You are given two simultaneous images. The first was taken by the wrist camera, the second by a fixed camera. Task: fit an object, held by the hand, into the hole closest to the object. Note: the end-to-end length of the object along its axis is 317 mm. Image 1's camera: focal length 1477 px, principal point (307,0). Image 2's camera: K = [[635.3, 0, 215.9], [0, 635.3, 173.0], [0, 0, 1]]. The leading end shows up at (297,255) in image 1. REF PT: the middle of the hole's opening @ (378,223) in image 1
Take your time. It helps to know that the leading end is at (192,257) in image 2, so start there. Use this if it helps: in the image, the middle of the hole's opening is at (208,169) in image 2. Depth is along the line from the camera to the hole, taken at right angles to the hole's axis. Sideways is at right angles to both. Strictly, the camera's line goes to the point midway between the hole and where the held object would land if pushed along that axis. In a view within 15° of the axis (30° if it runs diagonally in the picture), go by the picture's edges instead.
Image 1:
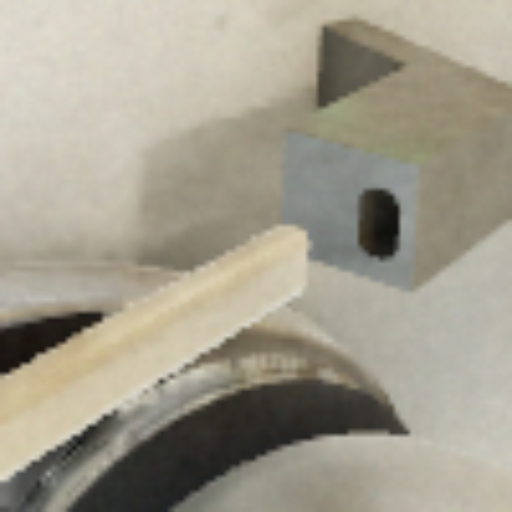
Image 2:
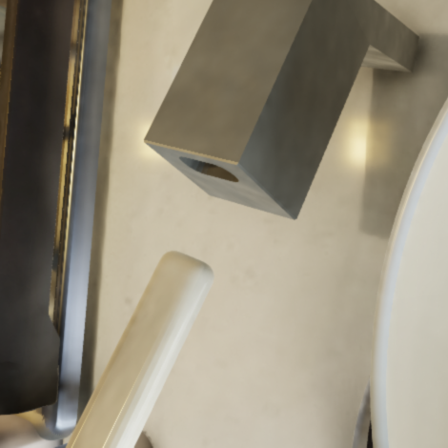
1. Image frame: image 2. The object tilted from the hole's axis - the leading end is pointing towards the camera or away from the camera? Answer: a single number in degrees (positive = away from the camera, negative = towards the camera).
-2

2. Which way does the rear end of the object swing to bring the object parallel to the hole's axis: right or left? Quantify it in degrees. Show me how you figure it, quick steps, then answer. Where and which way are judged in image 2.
Leading end at (192,257)
30 mm back along its center line: (138,372)
If it were straight, that would be at (140,373)
The difference has a component of 2.0 px left
At about 4.22 px/mm, that's 2.0 / 4.22 = 0.5 mm
Its rear end leans asin(0.5 / 30) = 1° that way, so its leading end points right
Final answer: Right, 1°

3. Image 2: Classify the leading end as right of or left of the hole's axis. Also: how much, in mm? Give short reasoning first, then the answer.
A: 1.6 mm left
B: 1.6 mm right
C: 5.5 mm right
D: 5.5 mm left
Leading end at (192,257), hole at (208,169)
Gap along the axis ≈ 20.9 mm
Pushed straight in, it lands at (226,182)
Its miss has a component of 21.9 px right
Scale that way ≈ 3.98 px/mm
Offset = 21.9 / 3.98 = 5.5 mm
Final answer: C

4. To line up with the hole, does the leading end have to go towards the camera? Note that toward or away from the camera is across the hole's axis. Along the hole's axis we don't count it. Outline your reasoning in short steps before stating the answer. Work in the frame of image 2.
Image 2: leading end at (192,257), hole at (208,169)
Image 1: leading end at (297,255), hole at (378,223)
Let g be the gap along the axis, d the offset away from image 2's camera, and s the offset to the right in image 2
s ≈ 5.5 mm
In image 2 it looks 21.4 mm out along the axis: 0.97 g + 0.23 d = 21.4
In image 1 it looks -3.7 mm across the axis (down is positive): -0.98 d + 0.17 s = -3.7
Solving: g = 20.9 mm, d = 4.7 mm
Final answer: Yes
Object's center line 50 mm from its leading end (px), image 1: (139,344)
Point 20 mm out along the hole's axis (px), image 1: (328,256)
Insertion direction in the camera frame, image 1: [0.55, -0.21, 0.81]
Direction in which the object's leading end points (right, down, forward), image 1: [0.56, -0.18, 0.81]
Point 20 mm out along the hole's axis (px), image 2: (174,242)
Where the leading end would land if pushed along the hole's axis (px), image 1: (350,221)
